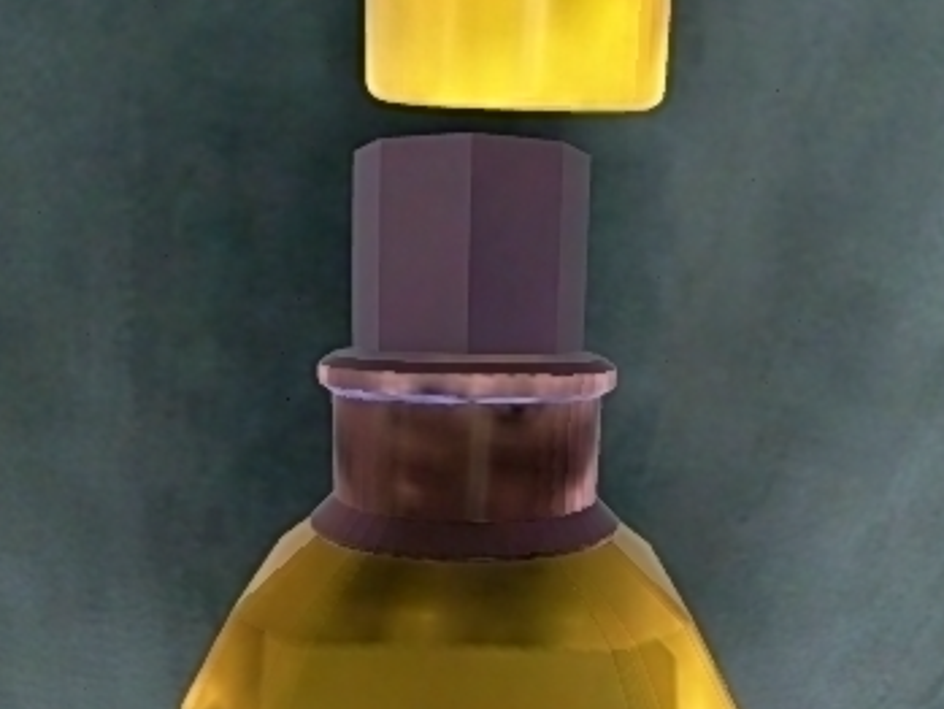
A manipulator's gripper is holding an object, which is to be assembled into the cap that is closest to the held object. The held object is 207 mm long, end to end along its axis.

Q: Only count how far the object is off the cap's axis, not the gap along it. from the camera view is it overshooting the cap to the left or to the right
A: to the left

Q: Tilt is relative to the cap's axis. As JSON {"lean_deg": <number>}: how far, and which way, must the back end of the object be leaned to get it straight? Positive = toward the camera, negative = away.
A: {"lean_deg": -15.3}
